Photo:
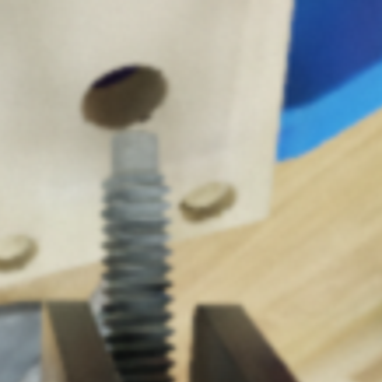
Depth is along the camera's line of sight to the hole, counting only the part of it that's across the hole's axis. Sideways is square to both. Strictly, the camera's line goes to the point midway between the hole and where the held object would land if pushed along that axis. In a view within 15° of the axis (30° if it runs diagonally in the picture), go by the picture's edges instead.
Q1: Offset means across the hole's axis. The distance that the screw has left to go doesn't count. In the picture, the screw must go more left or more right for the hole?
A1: More right

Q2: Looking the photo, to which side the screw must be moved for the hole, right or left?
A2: Right

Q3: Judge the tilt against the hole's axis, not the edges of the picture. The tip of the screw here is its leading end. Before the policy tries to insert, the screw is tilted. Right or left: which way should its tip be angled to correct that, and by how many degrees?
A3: Left, 21 degrees

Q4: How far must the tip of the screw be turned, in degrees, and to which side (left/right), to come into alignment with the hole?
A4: 21 degrees, left

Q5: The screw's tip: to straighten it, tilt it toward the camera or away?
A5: Away, by 25°.

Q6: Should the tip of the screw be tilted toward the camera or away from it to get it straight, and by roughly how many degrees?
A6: Away from the camera, 25°
